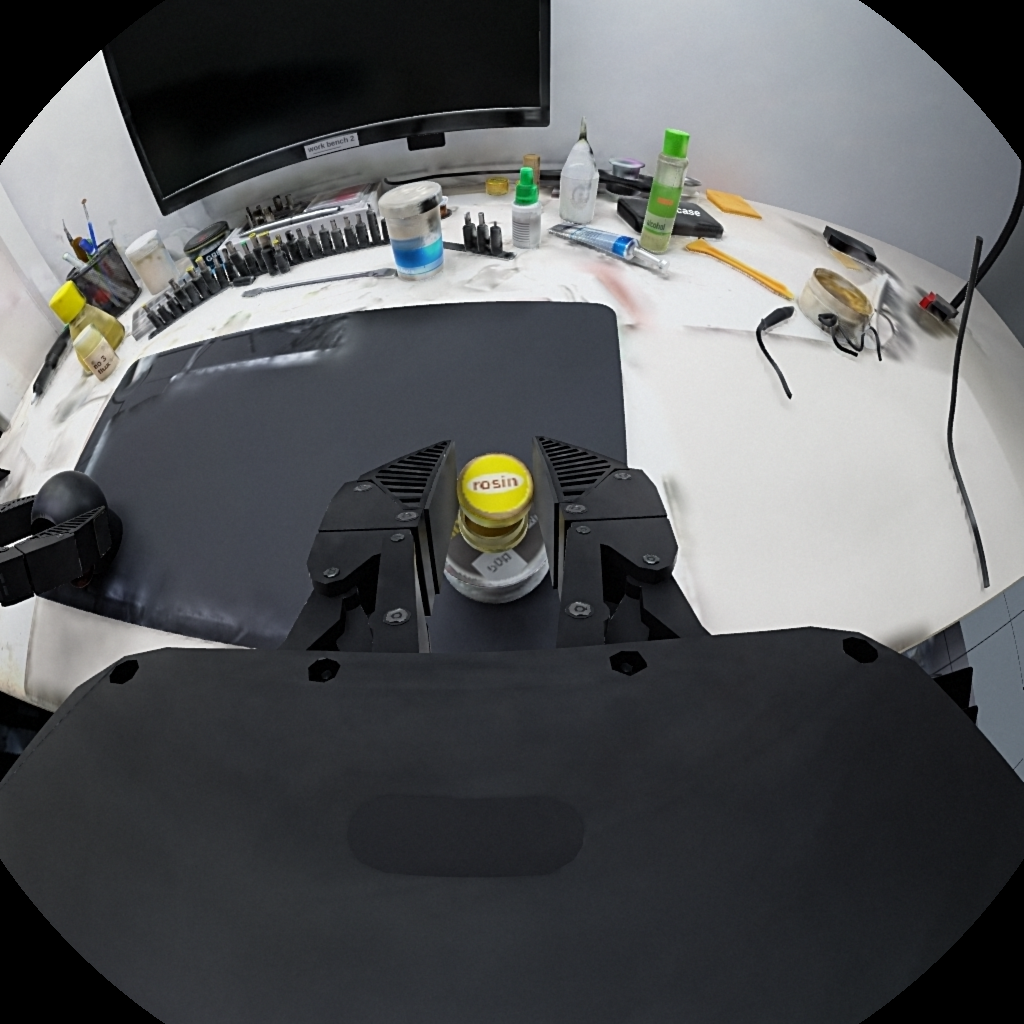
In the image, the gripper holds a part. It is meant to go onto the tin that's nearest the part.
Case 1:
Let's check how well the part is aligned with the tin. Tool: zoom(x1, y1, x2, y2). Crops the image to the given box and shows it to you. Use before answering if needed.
zoom(440, 460, 560, 580)
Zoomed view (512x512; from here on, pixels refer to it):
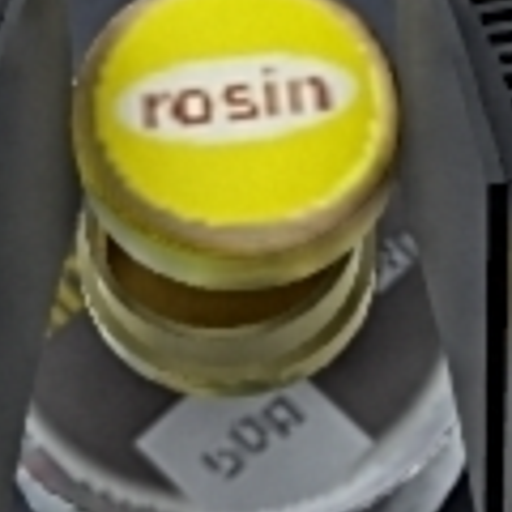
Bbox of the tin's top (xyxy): [84, 93, 361, 341]
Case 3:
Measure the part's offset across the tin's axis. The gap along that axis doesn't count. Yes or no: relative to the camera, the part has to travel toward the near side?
Yes
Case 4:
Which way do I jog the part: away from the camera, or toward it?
toward
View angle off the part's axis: 29 deg
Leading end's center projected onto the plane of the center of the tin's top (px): (243,187)
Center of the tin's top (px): (222,213)
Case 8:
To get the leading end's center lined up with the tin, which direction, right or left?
Left
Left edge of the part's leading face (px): (78,162)
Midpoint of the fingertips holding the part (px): (233,51)
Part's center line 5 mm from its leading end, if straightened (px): (235,116)
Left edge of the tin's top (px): (84,230)
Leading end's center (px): (238,143)
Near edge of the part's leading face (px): (257,289)
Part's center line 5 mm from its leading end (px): (237,116)
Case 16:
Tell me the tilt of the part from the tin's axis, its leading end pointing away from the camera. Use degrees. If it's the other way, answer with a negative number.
1
